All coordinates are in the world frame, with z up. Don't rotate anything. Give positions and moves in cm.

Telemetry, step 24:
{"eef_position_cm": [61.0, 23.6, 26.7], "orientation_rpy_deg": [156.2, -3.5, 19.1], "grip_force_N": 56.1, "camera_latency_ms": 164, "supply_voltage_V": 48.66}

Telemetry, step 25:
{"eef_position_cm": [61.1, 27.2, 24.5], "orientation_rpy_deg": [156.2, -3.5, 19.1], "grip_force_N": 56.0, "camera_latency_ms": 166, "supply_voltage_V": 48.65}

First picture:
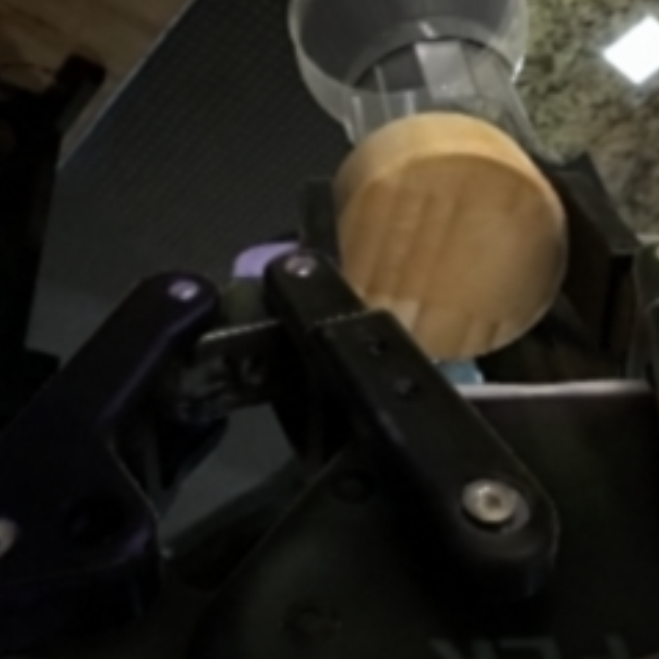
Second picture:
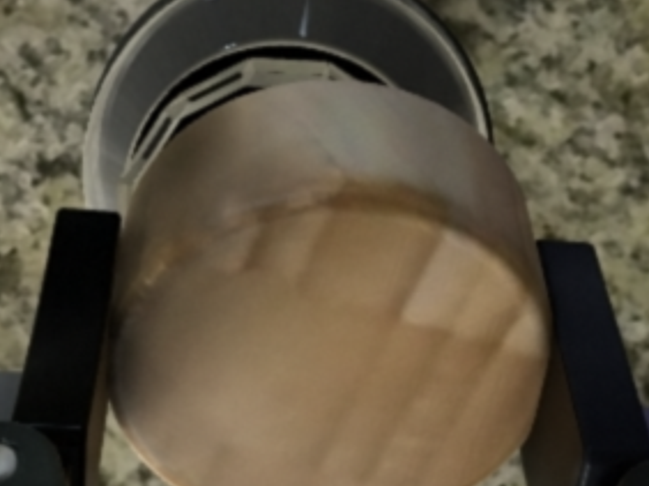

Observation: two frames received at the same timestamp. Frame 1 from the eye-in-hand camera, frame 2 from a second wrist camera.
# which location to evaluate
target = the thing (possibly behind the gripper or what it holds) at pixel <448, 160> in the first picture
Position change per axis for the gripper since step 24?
[0.1, 3.6, -2.2]
